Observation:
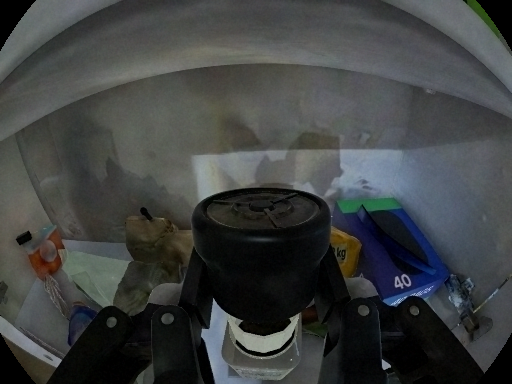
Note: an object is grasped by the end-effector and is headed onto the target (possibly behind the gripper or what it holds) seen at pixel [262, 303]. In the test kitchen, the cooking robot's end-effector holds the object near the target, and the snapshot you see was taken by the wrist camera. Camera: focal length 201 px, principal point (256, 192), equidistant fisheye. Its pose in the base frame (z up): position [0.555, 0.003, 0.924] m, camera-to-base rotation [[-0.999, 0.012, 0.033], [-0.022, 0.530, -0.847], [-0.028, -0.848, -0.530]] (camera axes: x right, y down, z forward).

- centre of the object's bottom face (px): (263, 283)
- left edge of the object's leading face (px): (212, 282)
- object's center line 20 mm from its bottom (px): (263, 246)
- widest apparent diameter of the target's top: 77 px
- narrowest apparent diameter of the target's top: 65 px
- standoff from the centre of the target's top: 22 mm
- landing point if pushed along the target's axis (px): (263, 304)
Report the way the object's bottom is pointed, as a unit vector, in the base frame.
[-0.01, 0.29, -0.96]
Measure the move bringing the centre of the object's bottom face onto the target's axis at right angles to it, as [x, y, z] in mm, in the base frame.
[0.5, -0.8, 0.0]
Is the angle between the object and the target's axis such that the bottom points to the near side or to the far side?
near side
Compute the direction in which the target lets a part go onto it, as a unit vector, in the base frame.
[0.00, 0.00, -1.00]
